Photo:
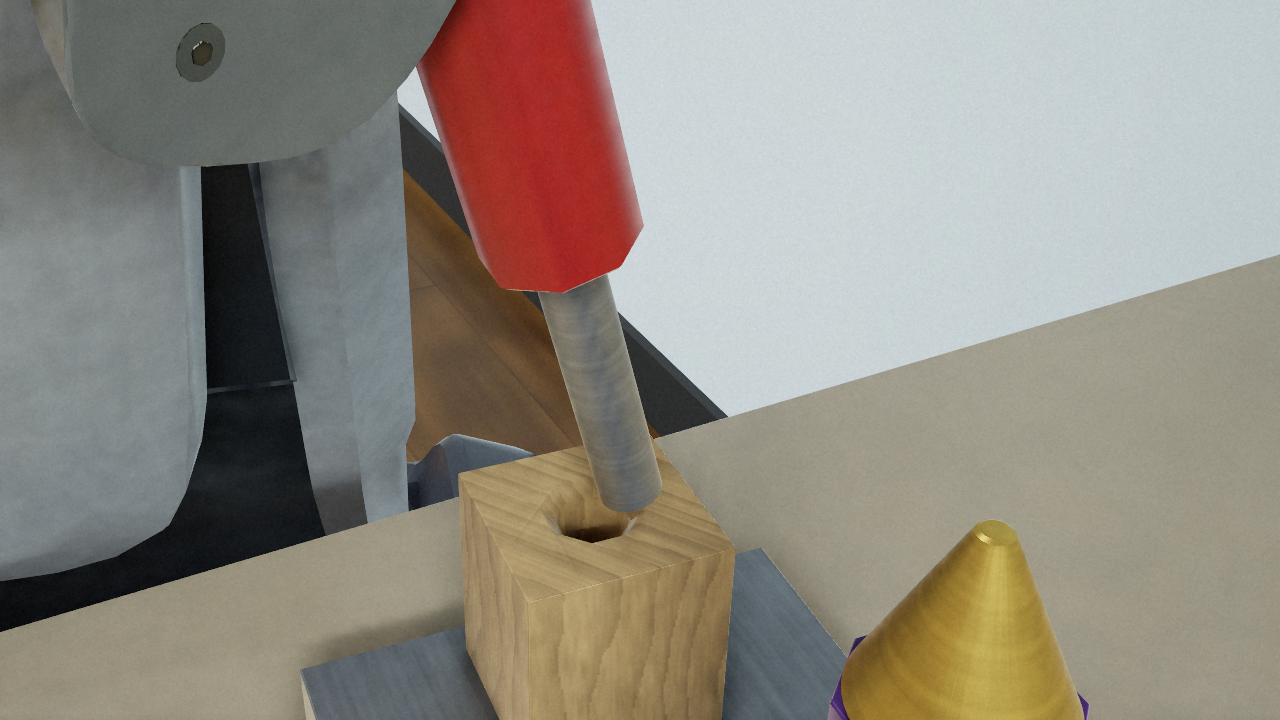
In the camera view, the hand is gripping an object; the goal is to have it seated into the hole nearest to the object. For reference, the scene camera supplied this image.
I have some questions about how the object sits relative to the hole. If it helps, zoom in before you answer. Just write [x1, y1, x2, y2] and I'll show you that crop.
[480, 250, 870, 640]
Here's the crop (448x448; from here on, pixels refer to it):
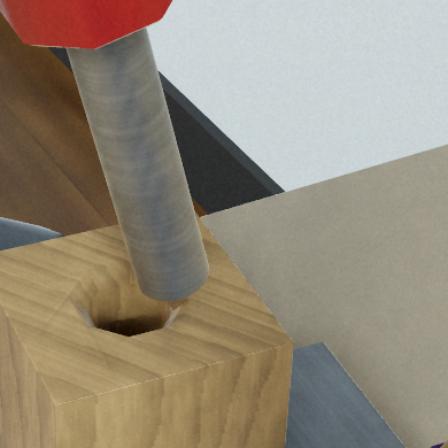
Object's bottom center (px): (174, 278)
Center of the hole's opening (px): (129, 297)
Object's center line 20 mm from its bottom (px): (137, 148)
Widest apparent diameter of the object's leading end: 73 px
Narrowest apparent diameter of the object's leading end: 51 px
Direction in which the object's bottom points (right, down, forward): [0.19, 0.76, 0.62]
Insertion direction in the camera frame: [-0.03, 0.85, 0.53]
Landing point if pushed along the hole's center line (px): (172, 334)

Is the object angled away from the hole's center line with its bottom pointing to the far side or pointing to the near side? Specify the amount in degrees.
7° to the far side

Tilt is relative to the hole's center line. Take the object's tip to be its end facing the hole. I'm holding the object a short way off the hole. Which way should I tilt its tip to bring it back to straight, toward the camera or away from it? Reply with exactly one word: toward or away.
toward

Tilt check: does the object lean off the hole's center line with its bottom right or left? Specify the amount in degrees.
13° right

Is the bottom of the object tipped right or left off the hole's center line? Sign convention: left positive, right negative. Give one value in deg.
-13

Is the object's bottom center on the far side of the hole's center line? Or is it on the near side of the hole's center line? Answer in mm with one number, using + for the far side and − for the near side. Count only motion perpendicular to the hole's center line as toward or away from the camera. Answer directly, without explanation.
-6.9
